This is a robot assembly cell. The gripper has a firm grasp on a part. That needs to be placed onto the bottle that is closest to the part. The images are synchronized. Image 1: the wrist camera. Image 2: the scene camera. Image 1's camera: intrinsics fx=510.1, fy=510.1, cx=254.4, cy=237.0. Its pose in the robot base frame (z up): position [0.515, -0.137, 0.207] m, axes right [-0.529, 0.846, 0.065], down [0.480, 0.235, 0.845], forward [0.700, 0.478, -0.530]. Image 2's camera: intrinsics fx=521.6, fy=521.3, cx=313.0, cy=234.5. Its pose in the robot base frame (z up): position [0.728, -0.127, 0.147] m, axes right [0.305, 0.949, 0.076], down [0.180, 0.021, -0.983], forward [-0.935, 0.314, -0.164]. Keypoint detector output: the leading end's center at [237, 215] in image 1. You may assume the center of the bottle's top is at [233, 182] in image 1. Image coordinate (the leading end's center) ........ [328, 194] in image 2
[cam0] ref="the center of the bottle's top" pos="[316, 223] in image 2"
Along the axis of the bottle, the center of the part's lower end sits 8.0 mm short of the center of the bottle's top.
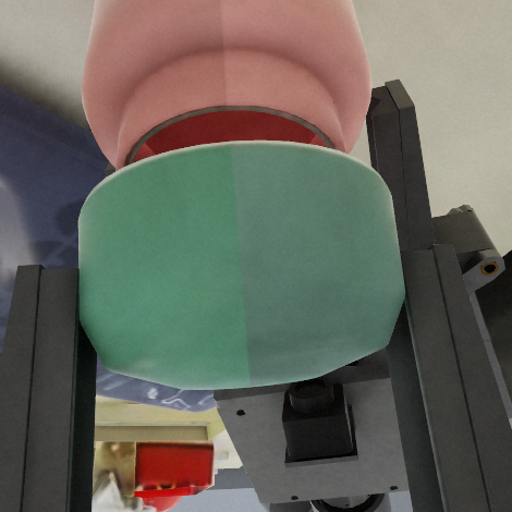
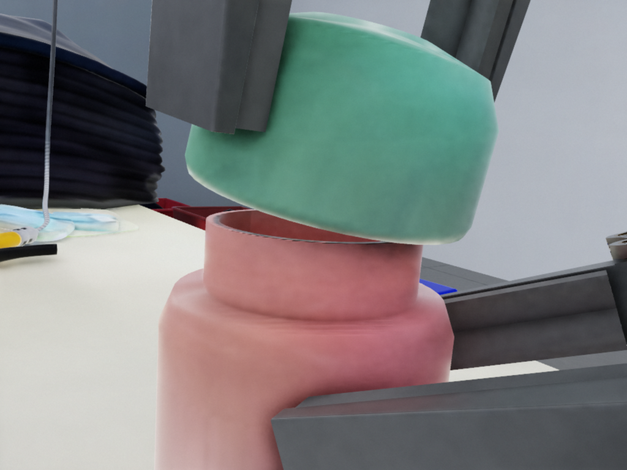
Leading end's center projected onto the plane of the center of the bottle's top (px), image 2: [326, 225]
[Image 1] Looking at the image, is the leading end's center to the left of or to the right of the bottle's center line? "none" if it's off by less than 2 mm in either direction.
none
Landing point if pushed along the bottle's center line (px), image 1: [235, 189]
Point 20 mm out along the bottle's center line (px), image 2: [322, 145]
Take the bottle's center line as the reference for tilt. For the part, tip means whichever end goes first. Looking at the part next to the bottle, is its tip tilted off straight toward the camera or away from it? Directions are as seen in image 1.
Its tip is tilted off toward the camera.
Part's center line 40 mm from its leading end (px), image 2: [371, 31]
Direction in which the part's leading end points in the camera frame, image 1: [-0.08, -0.93, 0.35]
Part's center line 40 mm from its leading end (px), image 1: [250, 382]
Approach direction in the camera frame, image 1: [-0.06, -0.85, 0.53]
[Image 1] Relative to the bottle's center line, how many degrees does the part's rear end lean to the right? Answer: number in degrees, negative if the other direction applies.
+1
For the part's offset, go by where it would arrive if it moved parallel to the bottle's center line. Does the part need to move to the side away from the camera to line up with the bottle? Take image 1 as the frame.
No
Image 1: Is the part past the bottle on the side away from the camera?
Yes
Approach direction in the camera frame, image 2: [-0.08, 0.98, 0.16]
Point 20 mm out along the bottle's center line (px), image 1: [236, 251]
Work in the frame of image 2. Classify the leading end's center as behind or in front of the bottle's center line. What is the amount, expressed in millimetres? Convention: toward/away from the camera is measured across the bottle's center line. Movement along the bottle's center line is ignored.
In front, 1.4 mm
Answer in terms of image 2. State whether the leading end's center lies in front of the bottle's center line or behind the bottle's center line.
In front
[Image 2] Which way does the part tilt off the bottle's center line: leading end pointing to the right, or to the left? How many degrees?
Left, 10°
